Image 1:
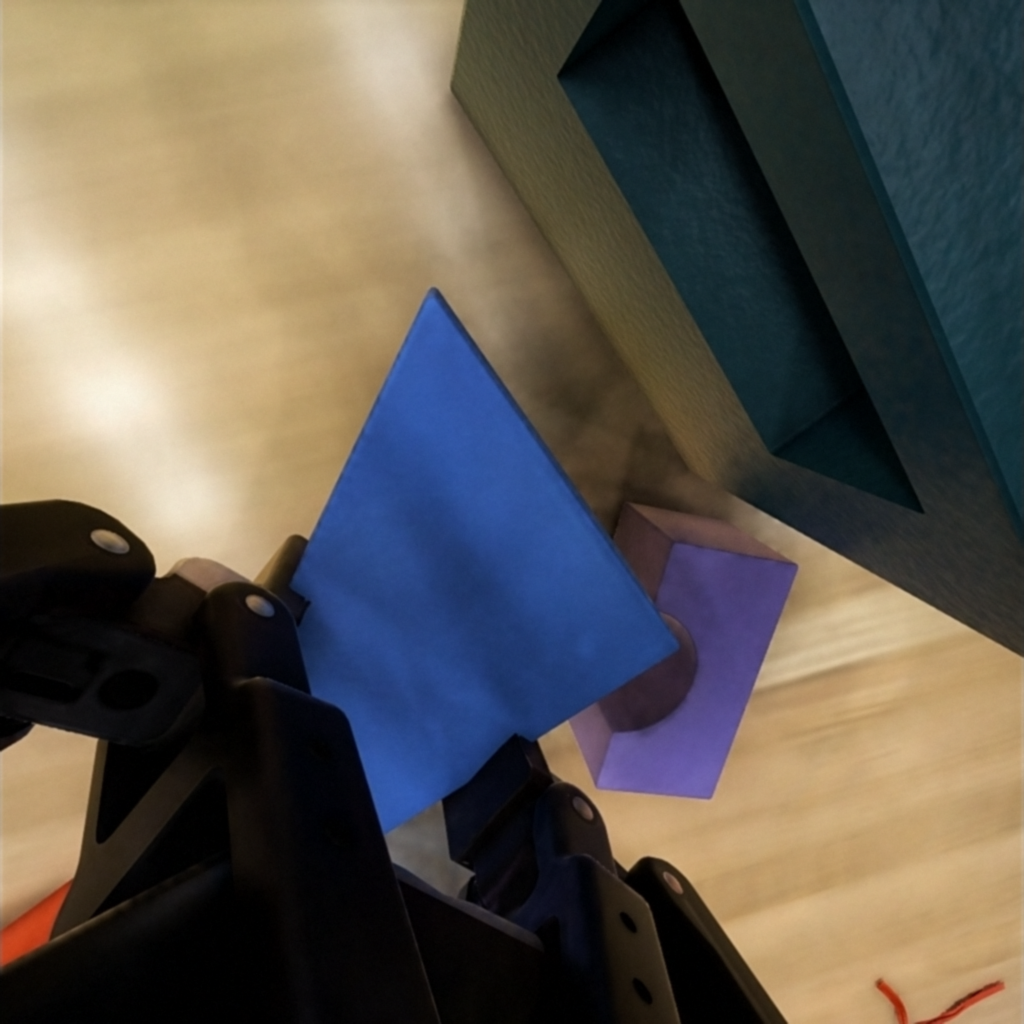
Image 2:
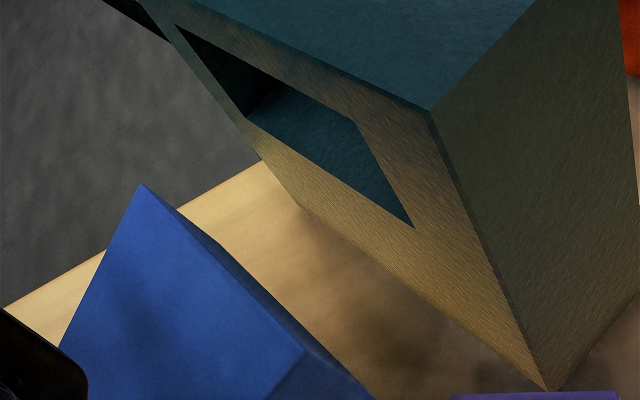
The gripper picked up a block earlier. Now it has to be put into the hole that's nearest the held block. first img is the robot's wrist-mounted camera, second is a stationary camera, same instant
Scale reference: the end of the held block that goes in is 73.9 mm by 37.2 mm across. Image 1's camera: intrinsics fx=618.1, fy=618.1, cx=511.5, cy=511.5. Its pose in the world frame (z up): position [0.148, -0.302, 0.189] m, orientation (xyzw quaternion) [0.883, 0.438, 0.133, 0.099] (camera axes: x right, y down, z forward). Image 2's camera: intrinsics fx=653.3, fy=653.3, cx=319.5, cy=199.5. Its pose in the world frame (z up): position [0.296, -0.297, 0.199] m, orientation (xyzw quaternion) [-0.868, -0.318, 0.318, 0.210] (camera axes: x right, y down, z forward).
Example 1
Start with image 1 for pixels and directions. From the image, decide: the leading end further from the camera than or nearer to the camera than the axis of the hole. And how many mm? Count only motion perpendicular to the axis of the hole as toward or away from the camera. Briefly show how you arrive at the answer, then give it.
Image 1: leading end at (555, 461), hole at (729, 281)
Image 2: leading end at (252, 283), hole at (286, 119)
Let g be the gap along the axis, d the offset away from image 1's camera, and s the offset downward in image 1
s ≈ 6.3 mm
In image 1 it looks 40.7 mm out along the axis: 0.92 g + 0.4 d - 0.01 s = 40.7
In image 2 it looks 23.1 mm across the axis (down is positive): 0.92 d + 0.39 s = 23.1
Solving: g = 34.6 mm, d = 22.4 mm
Answer: 22.4 mm further
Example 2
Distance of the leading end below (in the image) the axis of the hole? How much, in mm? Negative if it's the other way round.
6.3
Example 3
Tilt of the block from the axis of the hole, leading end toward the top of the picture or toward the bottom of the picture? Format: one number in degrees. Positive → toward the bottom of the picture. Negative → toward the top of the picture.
2
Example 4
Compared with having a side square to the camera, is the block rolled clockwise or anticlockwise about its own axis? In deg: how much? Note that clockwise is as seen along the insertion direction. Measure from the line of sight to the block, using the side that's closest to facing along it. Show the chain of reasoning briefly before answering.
Across its leading end, its midline runs from (434, 287) to (650, 597)
Square to the camera, that would run from (441, 295) to (666, 623)
So it's rolled about 20° clockwise
Answer: 20 degrees clockwise
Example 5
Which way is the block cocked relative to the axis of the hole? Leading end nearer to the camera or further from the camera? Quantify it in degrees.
4 degrees nearer
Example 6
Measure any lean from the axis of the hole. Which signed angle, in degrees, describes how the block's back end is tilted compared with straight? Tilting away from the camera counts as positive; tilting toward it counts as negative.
+4°
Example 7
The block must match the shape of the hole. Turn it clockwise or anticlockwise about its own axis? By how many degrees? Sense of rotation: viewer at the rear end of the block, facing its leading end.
2 degrees anticlockwise
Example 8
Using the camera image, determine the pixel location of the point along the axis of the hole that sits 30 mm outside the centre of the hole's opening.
(563, 406)
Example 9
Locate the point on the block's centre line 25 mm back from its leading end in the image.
(447, 535)
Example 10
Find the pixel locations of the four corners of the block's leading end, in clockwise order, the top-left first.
(434, 283), (625, 558), (683, 649), (433, 292)
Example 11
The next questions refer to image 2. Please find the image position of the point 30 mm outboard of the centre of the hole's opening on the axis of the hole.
(199, 204)
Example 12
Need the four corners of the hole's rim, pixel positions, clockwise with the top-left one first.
(172, 22), (353, 120), (416, 230), (245, 118)
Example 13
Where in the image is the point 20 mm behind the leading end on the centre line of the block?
(197, 345)
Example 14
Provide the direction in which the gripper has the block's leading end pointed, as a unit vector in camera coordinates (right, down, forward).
[0.66, -0.74, 0.10]
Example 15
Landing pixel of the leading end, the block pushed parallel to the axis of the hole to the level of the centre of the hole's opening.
(347, 185)
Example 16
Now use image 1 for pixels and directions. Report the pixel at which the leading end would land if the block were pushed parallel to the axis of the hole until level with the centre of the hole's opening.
(708, 346)
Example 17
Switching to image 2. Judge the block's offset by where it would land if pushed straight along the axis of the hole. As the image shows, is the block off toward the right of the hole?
Yes
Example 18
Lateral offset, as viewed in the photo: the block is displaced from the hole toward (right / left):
Right
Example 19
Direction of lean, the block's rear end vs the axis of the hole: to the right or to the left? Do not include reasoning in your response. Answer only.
Right
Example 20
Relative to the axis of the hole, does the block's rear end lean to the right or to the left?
Right
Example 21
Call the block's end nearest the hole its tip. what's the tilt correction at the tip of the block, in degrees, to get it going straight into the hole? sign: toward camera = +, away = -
-4°
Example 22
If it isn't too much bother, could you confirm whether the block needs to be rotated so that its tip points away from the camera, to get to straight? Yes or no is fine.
Yes
